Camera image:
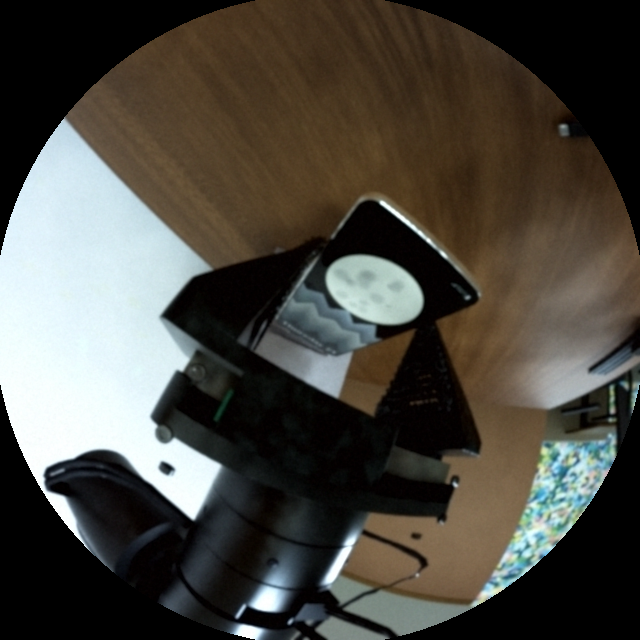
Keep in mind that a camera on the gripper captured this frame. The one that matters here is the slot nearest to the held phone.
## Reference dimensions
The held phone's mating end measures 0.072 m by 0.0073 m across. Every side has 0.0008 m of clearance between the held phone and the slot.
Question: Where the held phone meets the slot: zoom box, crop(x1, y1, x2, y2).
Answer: crop(200, 150, 500, 450)
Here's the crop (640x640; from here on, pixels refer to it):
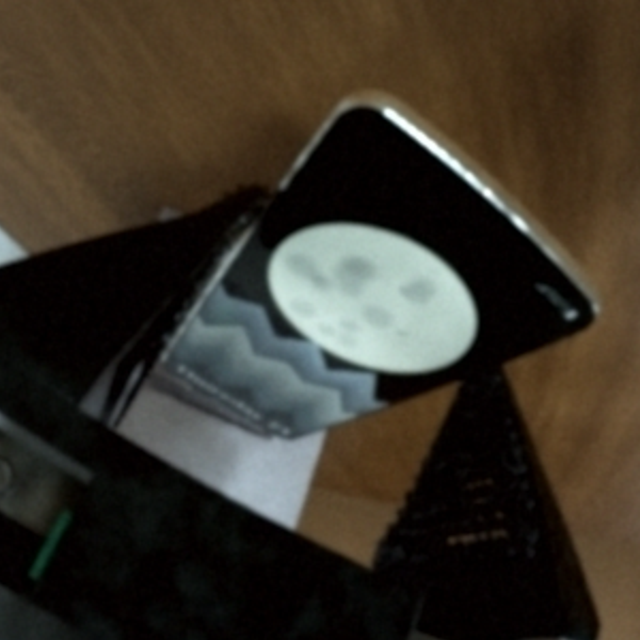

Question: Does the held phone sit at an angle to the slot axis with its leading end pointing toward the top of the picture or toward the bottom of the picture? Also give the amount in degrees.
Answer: down, 2 degrees

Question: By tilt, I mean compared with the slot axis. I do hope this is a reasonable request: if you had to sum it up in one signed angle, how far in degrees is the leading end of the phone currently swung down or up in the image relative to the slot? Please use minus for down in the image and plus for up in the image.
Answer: -2°

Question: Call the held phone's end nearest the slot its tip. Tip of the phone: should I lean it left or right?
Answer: Right.

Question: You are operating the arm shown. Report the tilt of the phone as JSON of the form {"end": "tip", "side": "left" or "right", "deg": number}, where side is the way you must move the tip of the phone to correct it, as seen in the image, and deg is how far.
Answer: {"end": "tip", "side": "right", "deg": 2}

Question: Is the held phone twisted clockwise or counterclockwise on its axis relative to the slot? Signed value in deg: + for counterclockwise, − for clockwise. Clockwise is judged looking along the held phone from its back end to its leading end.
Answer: -6

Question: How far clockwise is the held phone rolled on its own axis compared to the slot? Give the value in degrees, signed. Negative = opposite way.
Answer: +6
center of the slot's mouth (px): [213, 407]
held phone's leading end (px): [227, 399]
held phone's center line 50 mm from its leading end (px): [269, 370]
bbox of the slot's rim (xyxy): [146, 370, 276, 441]
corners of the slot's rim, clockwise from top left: [153, 370], [276, 427], [271, 441], [146, 386]
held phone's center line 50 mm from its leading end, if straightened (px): [265, 374]
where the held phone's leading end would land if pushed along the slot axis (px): [209, 410]
